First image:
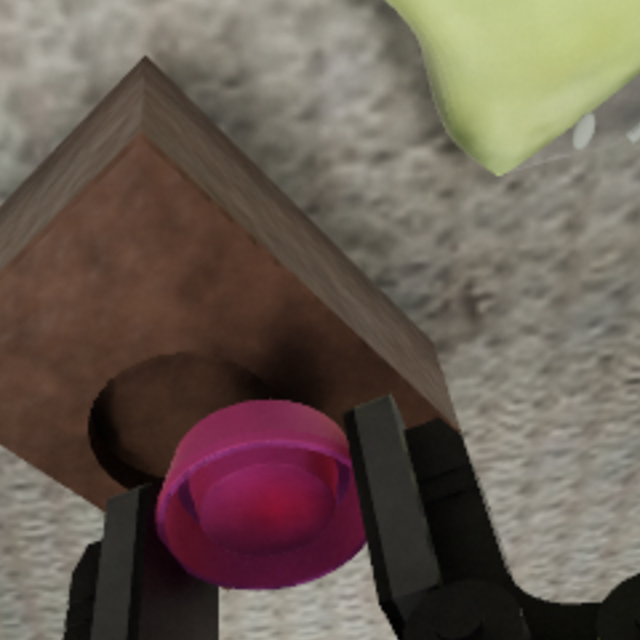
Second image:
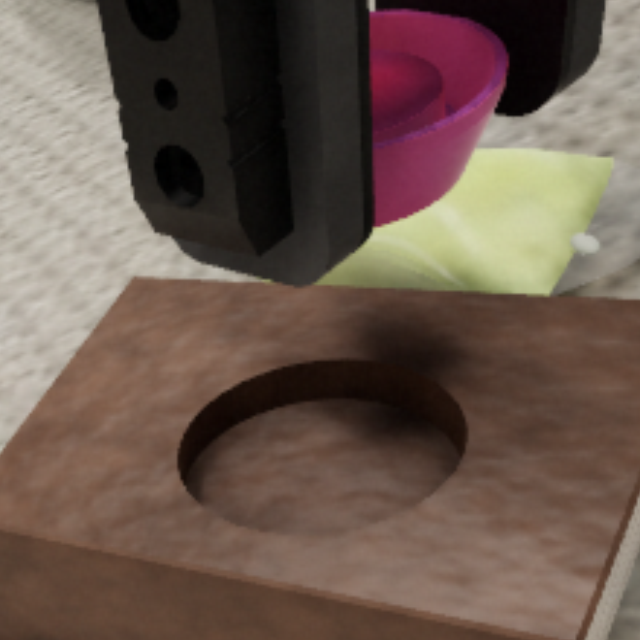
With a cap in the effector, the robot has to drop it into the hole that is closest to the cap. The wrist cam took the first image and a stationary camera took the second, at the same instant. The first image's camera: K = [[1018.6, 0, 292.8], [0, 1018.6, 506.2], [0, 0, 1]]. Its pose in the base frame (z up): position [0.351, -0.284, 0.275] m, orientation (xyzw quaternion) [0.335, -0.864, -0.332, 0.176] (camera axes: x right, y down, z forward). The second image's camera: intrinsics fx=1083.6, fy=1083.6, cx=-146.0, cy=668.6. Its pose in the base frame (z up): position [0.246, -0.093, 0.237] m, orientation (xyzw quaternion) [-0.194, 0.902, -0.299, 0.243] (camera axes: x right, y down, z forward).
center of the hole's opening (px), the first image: (187, 433)
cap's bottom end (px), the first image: (262, 465)
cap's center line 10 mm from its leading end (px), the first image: (268, 518)
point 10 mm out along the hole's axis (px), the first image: (188, 473)
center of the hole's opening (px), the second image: (315, 441)
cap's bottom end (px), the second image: (343, 172)
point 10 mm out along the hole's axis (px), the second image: (313, 374)
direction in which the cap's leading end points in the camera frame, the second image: [0.29, 0.60, 0.75]
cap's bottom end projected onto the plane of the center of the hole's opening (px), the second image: (344, 352)
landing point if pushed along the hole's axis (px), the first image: (252, 362)
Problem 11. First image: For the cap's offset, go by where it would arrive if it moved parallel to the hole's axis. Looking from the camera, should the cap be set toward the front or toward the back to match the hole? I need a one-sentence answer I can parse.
It should be set toward the back.
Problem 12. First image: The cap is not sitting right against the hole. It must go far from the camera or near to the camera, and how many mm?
Far from the camera, by 13.9 mm.
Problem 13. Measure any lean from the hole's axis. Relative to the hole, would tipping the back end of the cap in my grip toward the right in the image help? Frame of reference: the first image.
No
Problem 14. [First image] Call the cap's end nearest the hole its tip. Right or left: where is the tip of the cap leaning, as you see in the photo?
left
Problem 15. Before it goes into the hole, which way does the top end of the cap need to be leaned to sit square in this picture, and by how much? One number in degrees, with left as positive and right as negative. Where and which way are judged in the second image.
3°
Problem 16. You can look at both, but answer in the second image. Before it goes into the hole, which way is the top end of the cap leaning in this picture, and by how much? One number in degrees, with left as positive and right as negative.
-3°
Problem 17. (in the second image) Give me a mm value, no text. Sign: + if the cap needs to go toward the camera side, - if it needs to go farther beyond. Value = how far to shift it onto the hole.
17.4
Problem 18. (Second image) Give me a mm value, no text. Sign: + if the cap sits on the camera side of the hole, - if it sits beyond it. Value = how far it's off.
-17.4
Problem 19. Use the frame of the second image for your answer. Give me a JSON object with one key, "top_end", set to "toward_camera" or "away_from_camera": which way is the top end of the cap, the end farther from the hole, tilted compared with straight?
{"top_end": "toward_camera"}
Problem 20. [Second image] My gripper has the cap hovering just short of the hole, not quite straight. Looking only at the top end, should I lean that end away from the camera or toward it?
Away from the camera.
